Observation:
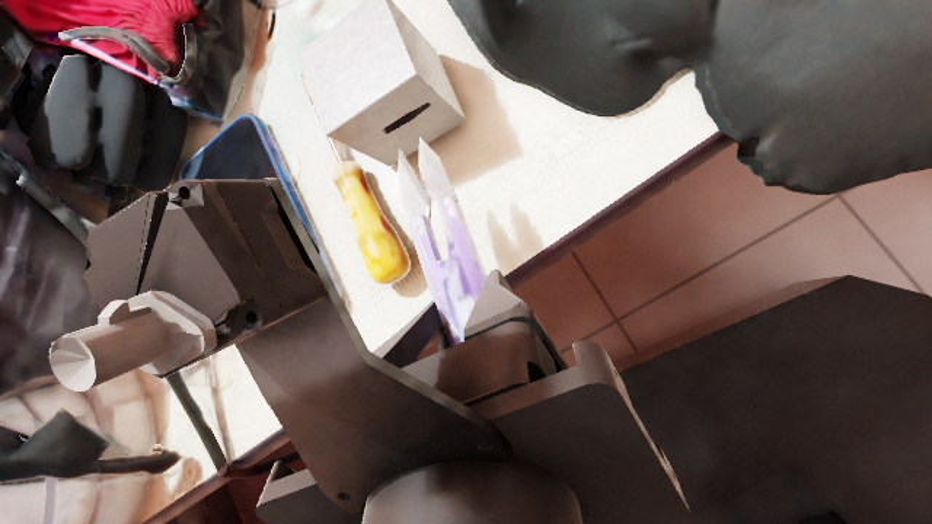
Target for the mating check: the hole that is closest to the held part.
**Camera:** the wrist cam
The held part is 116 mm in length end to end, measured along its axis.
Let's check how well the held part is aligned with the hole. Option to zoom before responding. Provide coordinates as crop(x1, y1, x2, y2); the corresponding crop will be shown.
crop(250, 50, 570, 370)
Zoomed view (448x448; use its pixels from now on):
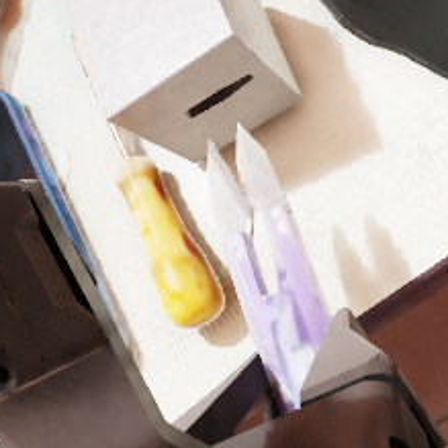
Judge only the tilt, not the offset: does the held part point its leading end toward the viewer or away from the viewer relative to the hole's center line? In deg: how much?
4° away
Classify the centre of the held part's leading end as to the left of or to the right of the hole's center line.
Left
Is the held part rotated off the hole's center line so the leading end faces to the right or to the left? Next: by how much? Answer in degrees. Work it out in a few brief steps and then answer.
Leading end at (223, 130)
50 mm back along its center line: (267, 256)
If it were straight, that would be at (273, 258)
The difference has a component of 5.1 px to the left
At about 3.04 px/mm, that's 5.1 / 3.04 = 1.7 mm
Its back end leans asin(1.7 / 50) = 2° that way, so its leading end points to the right
Answer: 2° right
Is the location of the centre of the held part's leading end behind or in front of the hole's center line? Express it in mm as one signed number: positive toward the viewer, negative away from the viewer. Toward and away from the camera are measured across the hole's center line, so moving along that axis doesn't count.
15.6
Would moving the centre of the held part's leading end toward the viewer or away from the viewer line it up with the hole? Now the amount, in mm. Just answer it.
15.6 mm away
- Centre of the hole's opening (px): (219, 96)
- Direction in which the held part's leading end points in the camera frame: [-0.32, -0.90, 0.28]
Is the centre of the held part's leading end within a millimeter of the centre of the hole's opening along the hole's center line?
No
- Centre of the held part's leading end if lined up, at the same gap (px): (239, 146)
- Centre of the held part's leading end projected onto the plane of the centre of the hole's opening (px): (202, 77)
